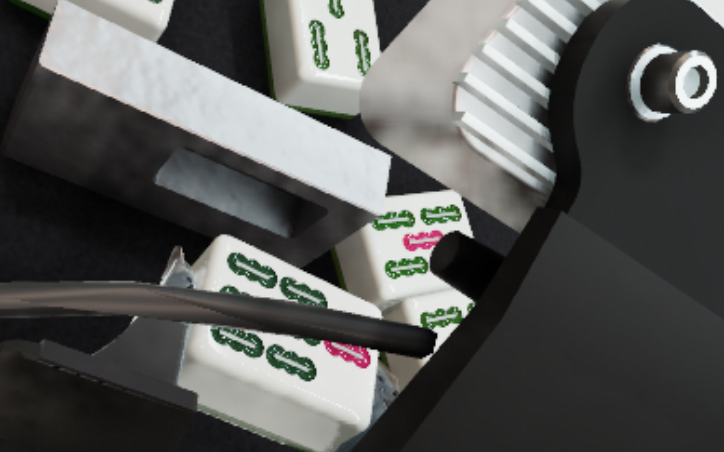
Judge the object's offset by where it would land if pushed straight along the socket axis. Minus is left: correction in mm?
-15.5 mm
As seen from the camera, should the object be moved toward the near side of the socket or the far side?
far
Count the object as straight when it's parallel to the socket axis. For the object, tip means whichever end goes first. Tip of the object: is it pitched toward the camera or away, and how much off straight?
Away, 12°
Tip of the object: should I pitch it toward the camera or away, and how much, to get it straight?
Toward, 12°
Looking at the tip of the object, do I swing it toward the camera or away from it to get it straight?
Toward
